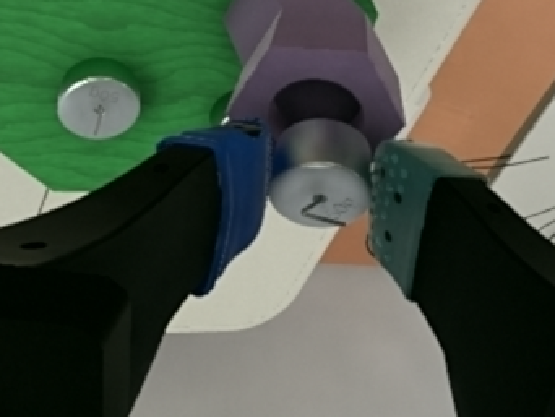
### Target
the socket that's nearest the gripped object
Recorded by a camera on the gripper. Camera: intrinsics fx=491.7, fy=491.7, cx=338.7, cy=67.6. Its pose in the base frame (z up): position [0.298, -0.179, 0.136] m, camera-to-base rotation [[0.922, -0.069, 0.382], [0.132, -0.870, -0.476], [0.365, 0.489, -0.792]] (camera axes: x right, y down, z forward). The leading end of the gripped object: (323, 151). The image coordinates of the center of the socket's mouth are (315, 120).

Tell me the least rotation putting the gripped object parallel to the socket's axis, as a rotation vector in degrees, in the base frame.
[-9, -1, -4]

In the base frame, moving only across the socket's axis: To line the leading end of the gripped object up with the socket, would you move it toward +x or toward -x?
-x

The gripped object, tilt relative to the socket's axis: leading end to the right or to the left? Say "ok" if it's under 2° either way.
ok

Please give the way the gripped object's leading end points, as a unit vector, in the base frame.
[0.37, 0.17, -0.91]

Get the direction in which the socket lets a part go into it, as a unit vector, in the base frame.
[0.39, 0.00, -0.92]

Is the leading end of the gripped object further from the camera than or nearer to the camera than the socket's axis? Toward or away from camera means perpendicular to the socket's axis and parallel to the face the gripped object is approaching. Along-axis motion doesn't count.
Further

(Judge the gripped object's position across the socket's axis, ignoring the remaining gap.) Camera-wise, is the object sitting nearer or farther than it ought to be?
farther

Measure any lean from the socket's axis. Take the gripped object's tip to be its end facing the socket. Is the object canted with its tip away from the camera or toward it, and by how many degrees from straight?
Tip toward the camera, 10°

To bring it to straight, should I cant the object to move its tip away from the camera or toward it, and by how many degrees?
Tip away from the camera, 10°
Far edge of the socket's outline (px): (312, 158)
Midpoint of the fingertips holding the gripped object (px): (322, 156)
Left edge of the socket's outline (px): (266, 115)
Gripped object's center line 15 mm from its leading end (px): (319, 199)
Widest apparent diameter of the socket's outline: 97 px
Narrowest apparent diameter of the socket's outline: 80 px
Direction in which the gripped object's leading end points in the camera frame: [0.03, -0.62, 0.78]
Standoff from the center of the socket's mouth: 0.5 cm
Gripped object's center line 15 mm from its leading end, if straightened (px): (319, 192)
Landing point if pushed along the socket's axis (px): (323, 140)
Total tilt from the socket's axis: 10°
